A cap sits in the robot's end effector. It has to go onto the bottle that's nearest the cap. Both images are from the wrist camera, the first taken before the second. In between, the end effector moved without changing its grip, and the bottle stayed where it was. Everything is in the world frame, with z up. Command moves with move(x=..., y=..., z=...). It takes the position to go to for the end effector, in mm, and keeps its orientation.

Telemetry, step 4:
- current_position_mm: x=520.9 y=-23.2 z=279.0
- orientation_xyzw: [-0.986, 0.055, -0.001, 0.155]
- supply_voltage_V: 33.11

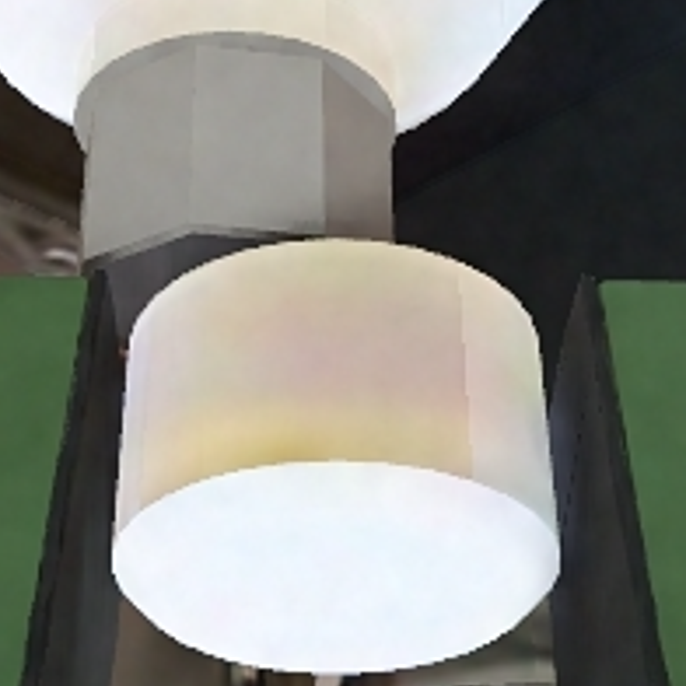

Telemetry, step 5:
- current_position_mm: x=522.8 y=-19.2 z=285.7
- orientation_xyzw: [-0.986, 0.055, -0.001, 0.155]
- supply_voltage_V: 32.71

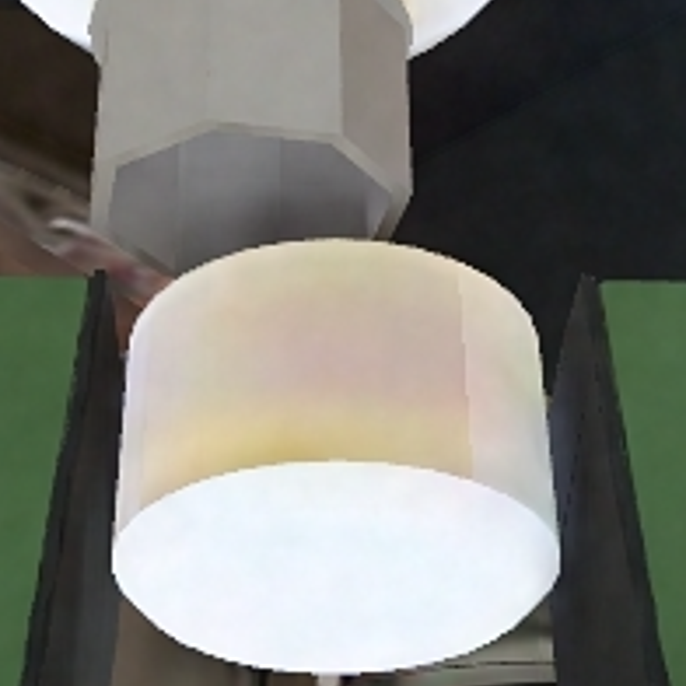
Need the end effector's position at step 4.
x=520.9 y=-23.2 z=279.0
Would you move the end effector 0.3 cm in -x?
move(x=519.8, y=-19.2, z=285.7)
